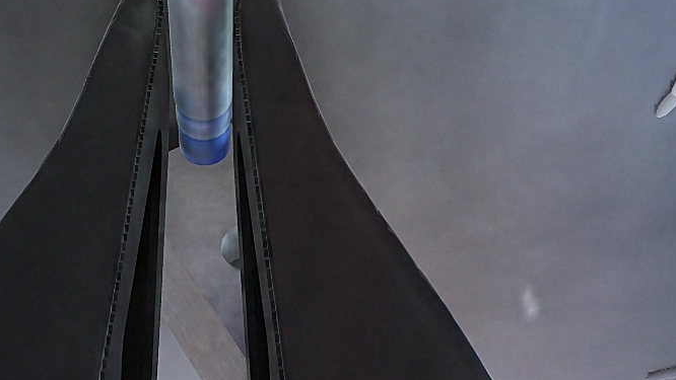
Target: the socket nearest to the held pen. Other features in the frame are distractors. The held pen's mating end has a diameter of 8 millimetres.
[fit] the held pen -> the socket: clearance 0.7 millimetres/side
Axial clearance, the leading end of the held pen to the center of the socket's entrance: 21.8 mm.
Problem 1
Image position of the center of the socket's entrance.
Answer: (249, 247)
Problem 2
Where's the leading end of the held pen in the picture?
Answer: (204, 147)
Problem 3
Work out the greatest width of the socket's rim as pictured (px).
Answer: 57 px
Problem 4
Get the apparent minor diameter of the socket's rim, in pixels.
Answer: 48 px
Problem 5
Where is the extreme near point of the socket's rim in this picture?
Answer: (249, 271)
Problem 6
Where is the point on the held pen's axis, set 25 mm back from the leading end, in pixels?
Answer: (201, 35)
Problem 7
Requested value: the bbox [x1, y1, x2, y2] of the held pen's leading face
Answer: [180, 127, 229, 167]
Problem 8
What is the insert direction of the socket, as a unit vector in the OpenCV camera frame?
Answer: [-0.03, 0.64, 0.76]
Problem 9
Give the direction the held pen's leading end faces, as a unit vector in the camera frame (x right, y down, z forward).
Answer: [-0.03, 0.64, 0.77]
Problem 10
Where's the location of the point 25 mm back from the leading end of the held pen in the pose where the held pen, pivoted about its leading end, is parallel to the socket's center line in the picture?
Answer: (201, 34)
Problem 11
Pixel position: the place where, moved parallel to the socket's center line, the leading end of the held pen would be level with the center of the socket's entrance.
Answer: (207, 226)
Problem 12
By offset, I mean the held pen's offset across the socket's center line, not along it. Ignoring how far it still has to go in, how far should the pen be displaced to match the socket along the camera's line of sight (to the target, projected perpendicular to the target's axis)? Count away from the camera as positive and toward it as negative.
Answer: -4.0 mm
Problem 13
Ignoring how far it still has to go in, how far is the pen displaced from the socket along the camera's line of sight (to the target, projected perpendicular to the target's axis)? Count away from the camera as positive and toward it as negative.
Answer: +4.0 mm
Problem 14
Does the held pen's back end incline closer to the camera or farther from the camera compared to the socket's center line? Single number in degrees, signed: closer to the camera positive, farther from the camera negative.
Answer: 0
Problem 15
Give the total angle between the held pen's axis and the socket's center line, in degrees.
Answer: 0°
